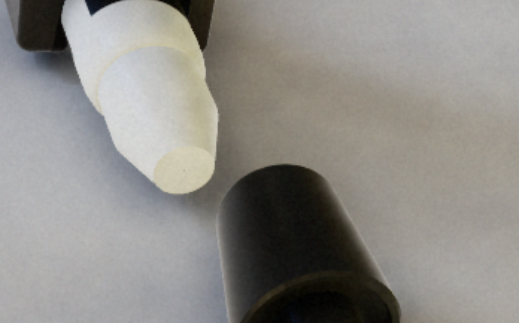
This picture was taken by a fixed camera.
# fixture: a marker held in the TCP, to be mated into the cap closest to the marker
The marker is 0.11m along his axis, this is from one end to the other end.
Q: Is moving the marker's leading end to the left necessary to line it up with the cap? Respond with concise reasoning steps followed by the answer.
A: Leading end at [184, 170], cap at [277, 214]
Gap along the axis ≈ 13.2 mm
Pushed straight in, it lands at [199, 231]
Its miss has a component of 80.1 px to the left
Scale that way ≈ 8.26 px/mm
Offset = 80.1 / 8.26 = 9.7 mm
Answer: No
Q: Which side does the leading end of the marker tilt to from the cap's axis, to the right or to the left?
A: Right
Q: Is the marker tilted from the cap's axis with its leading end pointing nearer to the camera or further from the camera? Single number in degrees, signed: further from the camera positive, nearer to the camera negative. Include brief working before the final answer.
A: Leading end at [184, 170]
30 mm back along its center line: [133, 43]
If it were straight, that would be at [155, 56]
The difference has a component of 18.5 px nearer to the camera
At about 5.95 px/mm, that's 18.5 / 5.95 = 3.1 mm
Its back end leans asin(3.1 / 30) = 6° that way, so its leading end points further from the camera
Answer: 6
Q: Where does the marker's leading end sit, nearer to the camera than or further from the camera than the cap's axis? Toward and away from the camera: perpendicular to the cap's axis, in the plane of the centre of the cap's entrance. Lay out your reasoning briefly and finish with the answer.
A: Leading end at [184, 170], cap at [277, 214]
Gap along the axis ≈ 13.2 mm
Pushed straight in, it lands at [199, 231]
Its miss has a component of 5.0 px nearer to the camera
Scale that way ≈ 6.28 px/mm
Offset = 5.0 / 6.28 = 0.8 mm
Answer: Nearer
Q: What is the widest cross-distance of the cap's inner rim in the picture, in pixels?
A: 119
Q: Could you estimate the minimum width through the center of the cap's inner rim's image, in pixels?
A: 90
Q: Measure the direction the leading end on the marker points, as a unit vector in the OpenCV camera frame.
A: [0.43, 0.63, -0.65]
